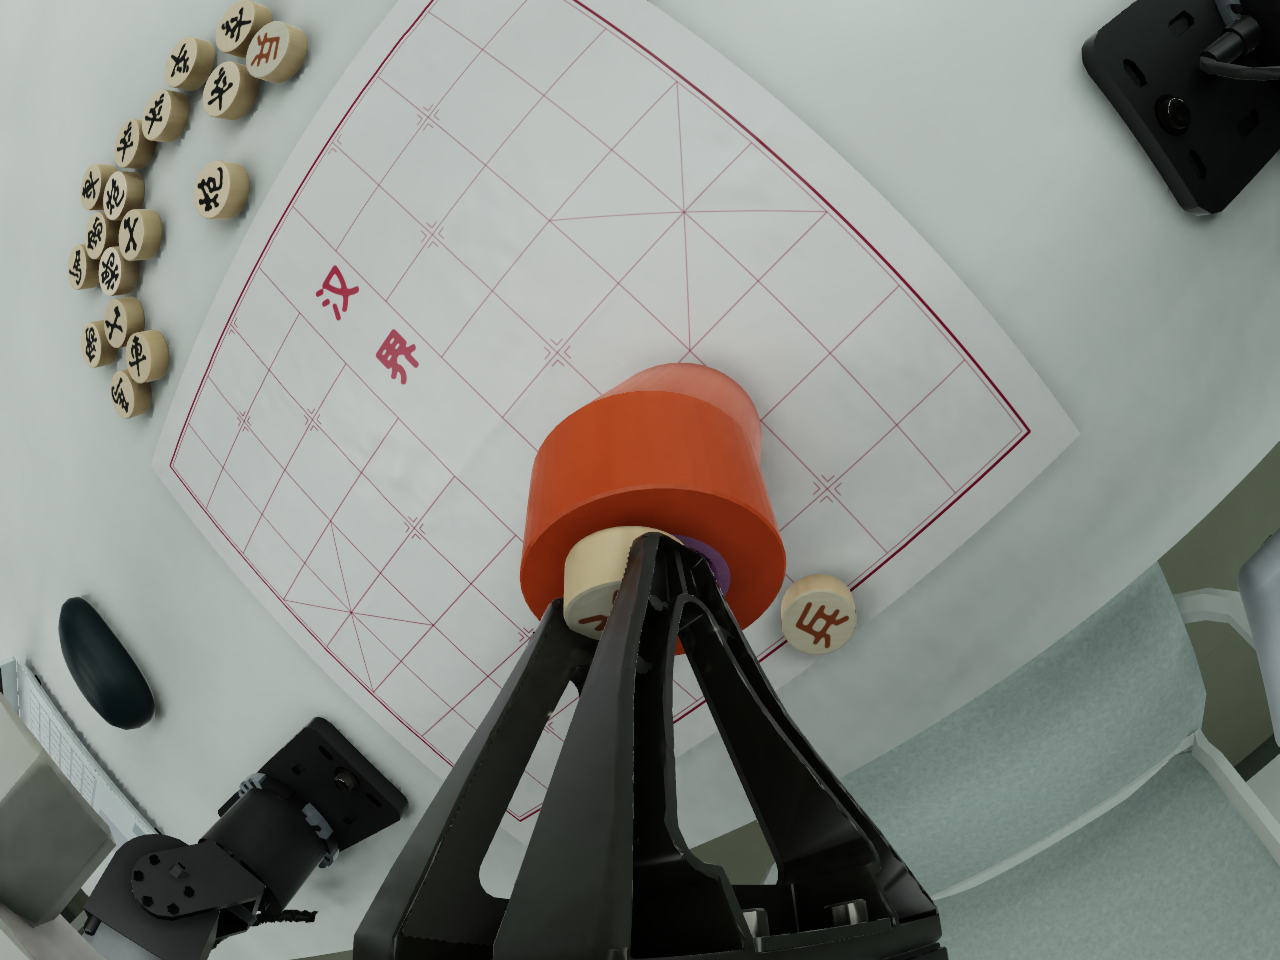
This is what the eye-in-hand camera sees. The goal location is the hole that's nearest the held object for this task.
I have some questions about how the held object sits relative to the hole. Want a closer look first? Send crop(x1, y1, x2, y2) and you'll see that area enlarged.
crop(400, 430, 740, 770)
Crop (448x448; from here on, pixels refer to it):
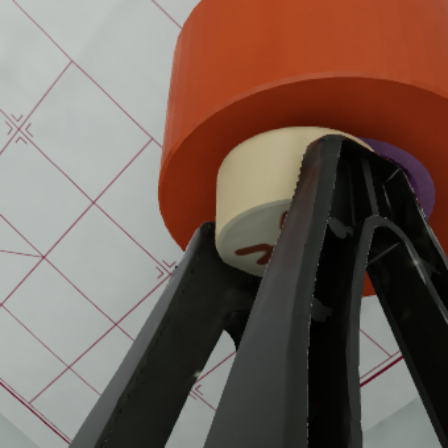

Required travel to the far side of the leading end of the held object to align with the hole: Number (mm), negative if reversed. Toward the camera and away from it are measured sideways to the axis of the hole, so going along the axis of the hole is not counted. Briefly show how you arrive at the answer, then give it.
Leading end at [300, 175], hole at [335, 206]
Gap along the axis ≈ 3.2 mm
Pushed straight in, it lands at [299, 159]
Its miss has a component of 49.4 px to the near side
Scale that way ≈ 4.17 px/mm
Offset = 49.4 / 4.17 = 11.8 mm
Answer: 11.8

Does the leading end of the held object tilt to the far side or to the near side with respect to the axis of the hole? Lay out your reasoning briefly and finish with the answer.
Leading end at [300, 175]
10 mm back along its center line: [303, 232]
If it were straight, that would be at [303, 228]
The difference has a component of 4.5 px to the far side
At about 4.32 px/mm, that's 4.5 / 4.32 = 1.0 mm
Its rear end leans asin(1.0 / 10) = 6° that way, so its leading end points to the near side
Answer: Near side

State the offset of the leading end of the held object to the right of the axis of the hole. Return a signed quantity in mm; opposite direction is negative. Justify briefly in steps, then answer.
Leading end at [300, 175], hole at [335, 206]
Gap along the axis ≈ 3.2 mm
Pushed straight in, it lands at [299, 159]
Its miss has a component of 32.1 px left
Scale that way ≈ 6.39 px/mm
Offset = 32.1 / 6.39 = 5.0 mm
Answer: -5.0
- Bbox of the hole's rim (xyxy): [250, 148, 419, 256]
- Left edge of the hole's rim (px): [250, 212]
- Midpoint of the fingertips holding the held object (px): [293, 200]
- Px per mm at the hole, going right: 6.2
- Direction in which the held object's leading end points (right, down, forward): [-0.05, -0.73, 0.68]
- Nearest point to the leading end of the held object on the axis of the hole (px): [336, 222]
